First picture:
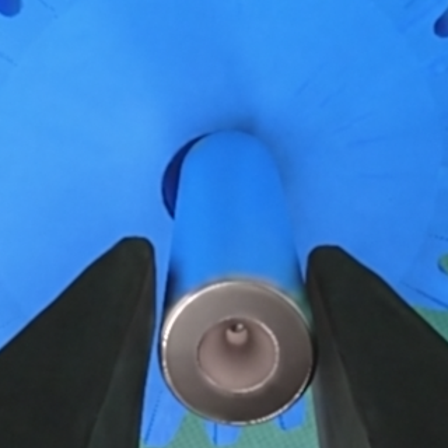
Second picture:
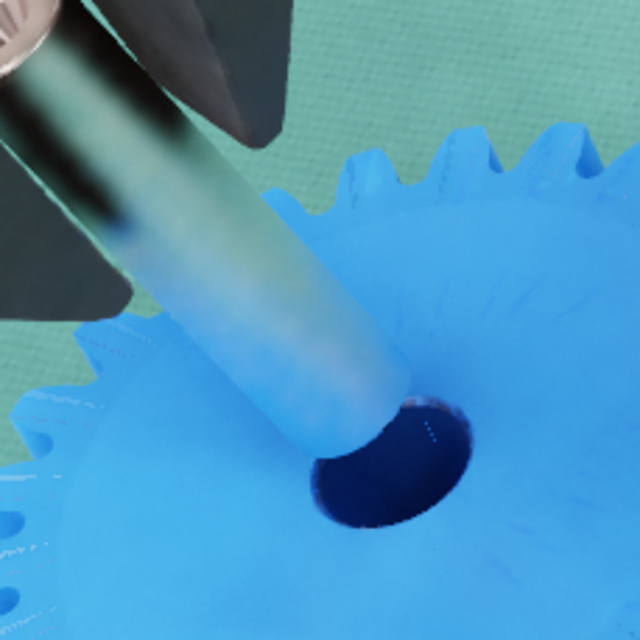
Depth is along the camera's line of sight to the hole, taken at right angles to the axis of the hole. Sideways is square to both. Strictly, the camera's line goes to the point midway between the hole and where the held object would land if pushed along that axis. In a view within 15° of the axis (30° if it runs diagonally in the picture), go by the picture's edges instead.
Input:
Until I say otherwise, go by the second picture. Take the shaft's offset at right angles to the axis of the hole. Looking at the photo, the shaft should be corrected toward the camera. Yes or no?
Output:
Yes
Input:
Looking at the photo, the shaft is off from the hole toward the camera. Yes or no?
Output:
No
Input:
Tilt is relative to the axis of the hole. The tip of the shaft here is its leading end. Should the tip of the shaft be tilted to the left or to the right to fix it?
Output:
The tip should be tilted to the left.
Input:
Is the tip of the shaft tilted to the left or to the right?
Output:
The tip is tilted to the right.
